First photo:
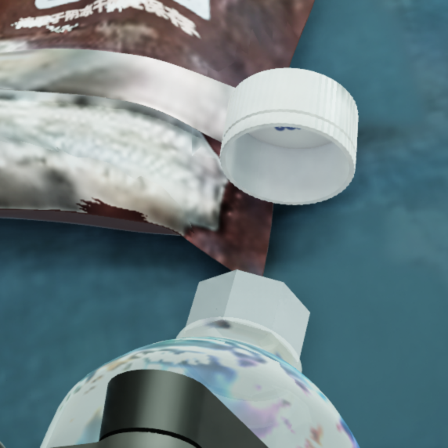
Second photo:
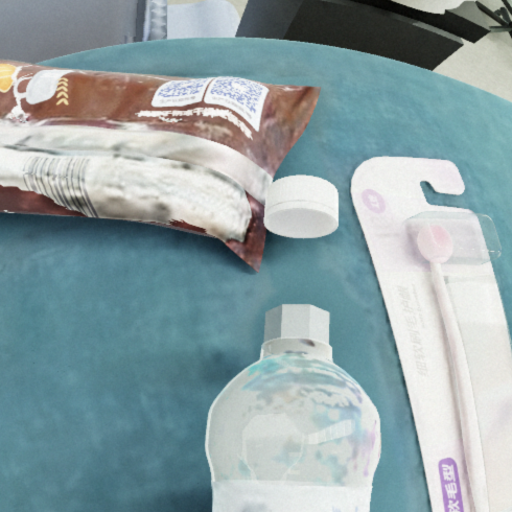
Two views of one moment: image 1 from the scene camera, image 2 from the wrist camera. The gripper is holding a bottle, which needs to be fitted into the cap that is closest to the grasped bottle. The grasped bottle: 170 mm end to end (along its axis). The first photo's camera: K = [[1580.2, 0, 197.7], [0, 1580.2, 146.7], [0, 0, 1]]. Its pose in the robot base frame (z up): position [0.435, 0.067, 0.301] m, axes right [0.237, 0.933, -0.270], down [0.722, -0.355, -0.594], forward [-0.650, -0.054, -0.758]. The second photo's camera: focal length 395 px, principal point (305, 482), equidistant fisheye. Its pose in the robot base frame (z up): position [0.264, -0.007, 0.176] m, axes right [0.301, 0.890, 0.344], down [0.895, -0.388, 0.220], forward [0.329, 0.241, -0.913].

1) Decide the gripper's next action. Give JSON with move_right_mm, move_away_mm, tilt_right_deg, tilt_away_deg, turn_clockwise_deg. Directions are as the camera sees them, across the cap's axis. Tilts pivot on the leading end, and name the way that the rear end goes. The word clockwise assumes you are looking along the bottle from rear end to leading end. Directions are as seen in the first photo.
{"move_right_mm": 4.1, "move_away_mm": 5.8, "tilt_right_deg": 6, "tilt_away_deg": 8, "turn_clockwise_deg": 0}
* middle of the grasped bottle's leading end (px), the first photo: (250, 311)
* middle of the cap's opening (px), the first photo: (287, 165)
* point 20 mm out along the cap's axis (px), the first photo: (278, 239)
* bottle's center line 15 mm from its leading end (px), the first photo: (235, 368)
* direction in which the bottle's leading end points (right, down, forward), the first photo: [0.22, -0.68, 0.70]
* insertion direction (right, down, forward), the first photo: [0.12, -0.78, 0.61]
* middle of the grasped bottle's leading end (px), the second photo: (298, 316)
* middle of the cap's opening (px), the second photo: (301, 224)
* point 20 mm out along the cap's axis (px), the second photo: (299, 267)
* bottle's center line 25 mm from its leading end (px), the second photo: (295, 380)
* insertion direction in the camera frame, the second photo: [0.03, -0.98, -0.20]
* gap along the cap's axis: 42.6 mm
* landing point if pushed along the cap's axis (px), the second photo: (301, 216)
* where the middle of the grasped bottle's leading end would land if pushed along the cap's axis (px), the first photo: (270, 147)
